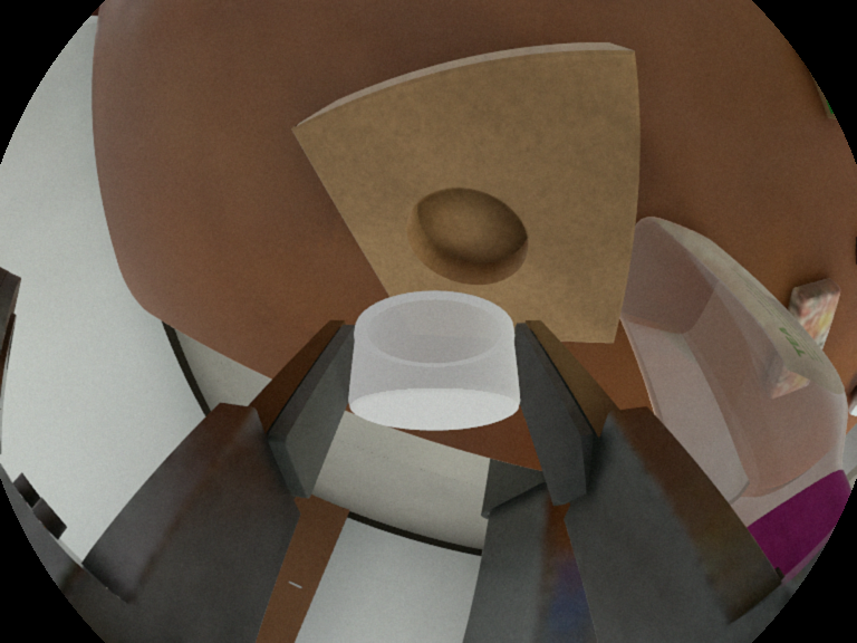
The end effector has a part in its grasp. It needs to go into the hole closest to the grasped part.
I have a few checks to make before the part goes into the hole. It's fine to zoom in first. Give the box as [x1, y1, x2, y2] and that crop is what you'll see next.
[270, 110, 630, 470]
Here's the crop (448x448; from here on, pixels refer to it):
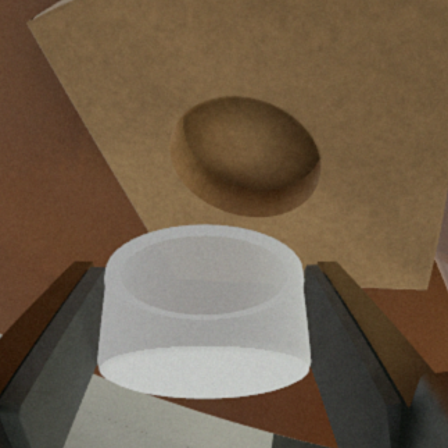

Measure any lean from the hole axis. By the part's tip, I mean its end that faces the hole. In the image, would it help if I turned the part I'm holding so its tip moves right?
Yes

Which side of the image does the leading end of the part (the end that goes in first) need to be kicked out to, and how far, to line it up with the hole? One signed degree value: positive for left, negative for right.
-16°

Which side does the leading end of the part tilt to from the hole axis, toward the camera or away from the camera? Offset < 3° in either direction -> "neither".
neither

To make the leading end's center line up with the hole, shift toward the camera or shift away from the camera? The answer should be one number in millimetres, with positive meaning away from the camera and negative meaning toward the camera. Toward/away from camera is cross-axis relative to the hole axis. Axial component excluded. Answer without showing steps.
-0.1

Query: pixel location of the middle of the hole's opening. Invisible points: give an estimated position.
(243, 163)

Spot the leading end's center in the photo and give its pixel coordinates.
(204, 282)

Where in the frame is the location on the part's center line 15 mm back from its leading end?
(204, 353)

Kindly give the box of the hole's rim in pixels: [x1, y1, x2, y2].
[169, 96, 320, 217]

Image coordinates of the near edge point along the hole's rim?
(263, 101)

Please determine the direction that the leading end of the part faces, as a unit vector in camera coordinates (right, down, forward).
[0.01, -0.86, 0.50]

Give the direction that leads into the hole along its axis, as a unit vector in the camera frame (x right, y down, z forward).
[0.28, -0.79, 0.54]

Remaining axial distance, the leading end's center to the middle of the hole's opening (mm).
38.1 mm

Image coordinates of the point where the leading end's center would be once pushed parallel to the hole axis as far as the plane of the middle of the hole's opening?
(242, 163)

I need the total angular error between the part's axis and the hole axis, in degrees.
16
